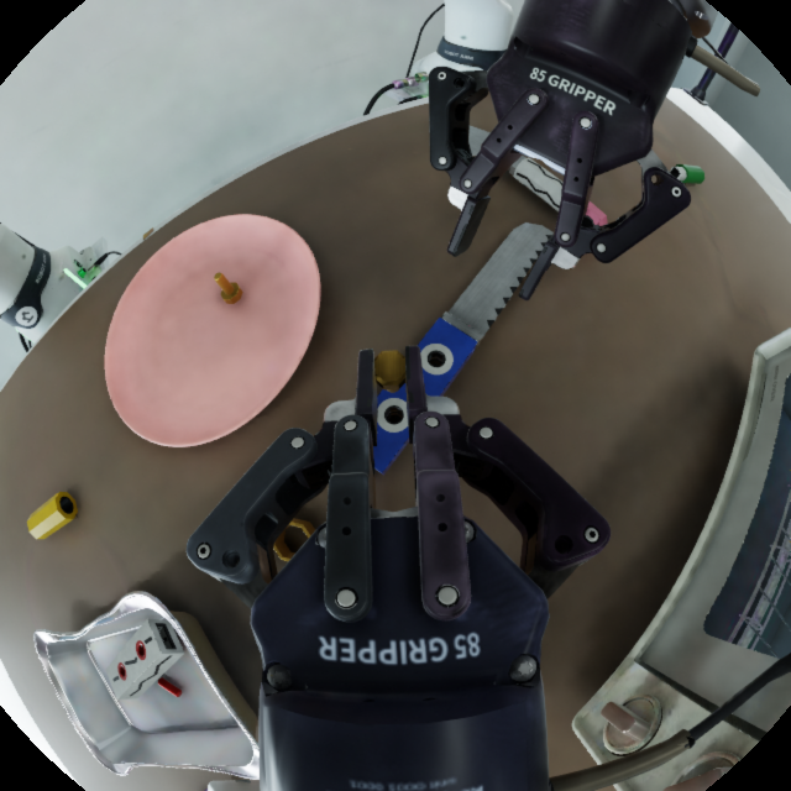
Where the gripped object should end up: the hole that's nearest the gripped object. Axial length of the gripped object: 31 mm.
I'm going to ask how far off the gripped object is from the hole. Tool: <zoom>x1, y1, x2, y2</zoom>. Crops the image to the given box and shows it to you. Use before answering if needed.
<zoom>330, 330, 460, 460</zoom>
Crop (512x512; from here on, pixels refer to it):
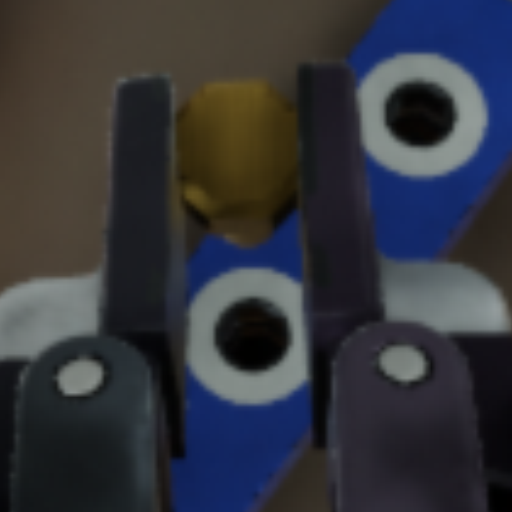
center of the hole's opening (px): (252,334)
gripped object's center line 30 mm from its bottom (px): (237,146)
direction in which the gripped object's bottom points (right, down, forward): [0.04, 0.25, 0.97]
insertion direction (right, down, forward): [0.03, 0.26, 0.96]
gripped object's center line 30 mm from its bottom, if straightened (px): (239,143)
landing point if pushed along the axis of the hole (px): (255,277)
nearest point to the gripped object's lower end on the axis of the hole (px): (244,287)

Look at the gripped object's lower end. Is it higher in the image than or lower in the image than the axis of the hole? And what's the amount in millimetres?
higher, 8.9 mm

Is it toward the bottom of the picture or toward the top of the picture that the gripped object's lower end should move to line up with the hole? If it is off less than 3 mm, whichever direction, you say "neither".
down

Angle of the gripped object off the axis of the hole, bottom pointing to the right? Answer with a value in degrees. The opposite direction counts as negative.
0

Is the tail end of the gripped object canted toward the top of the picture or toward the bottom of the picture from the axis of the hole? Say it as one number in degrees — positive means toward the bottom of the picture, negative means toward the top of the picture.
+1
